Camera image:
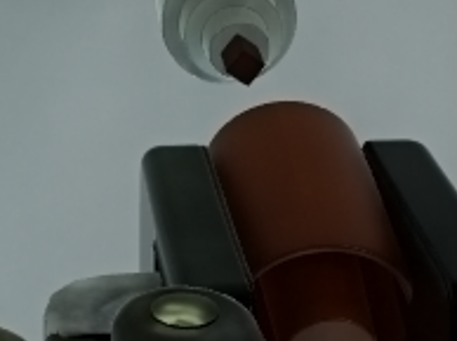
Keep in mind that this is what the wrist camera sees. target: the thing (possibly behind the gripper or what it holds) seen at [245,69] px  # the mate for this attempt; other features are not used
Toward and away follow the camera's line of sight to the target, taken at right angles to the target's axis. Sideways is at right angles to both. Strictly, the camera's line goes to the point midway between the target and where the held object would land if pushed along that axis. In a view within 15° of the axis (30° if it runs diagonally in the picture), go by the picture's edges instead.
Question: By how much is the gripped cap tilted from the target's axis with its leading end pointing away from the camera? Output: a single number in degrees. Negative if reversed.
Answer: -11
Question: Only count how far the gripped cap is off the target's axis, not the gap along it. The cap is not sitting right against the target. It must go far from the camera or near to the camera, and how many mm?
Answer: Near to the camera, by 8 mm.
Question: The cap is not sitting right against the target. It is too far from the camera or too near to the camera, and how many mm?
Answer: Too far from the camera, by 8 mm.
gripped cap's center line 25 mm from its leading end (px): (320, 317)
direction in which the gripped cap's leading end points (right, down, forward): [-0.01, -0.46, 0.89]
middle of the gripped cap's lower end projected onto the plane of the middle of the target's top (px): (268, 128)
